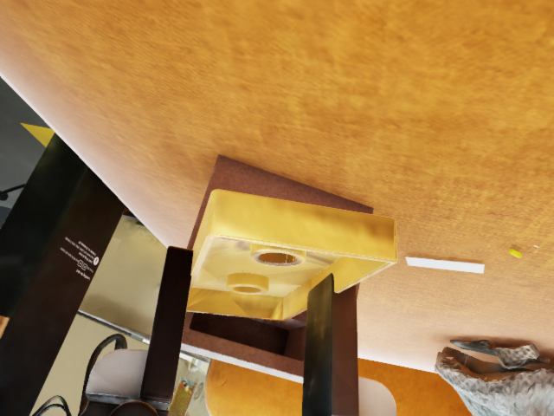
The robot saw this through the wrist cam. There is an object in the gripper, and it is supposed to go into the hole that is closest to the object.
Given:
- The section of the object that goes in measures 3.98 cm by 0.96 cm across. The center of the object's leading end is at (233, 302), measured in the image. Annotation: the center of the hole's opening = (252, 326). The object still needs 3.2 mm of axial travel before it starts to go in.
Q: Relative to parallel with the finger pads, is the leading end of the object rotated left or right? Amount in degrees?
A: 0°
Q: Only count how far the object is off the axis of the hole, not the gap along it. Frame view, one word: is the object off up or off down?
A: up
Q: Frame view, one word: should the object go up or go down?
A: down
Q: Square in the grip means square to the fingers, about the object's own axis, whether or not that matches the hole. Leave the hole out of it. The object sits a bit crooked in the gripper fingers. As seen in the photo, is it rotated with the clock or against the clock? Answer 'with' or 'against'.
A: against
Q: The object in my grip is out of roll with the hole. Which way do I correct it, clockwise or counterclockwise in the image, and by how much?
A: Clockwise, by 10°.
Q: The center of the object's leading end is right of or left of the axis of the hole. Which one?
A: Left
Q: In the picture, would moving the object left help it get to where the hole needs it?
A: No
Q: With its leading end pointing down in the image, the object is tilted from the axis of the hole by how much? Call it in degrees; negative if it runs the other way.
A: 3
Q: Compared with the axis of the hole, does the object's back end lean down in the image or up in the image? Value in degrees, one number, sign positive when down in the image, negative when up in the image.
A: -3
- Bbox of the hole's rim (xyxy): [188, 291, 311, 361]
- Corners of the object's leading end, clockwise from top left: (180, 283), (286, 295), (285, 321), (177, 310)
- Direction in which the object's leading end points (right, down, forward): [-0.25, 0.36, 0.90]
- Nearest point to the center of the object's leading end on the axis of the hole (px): (254, 325)
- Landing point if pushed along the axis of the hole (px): (232, 304)
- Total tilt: 3°
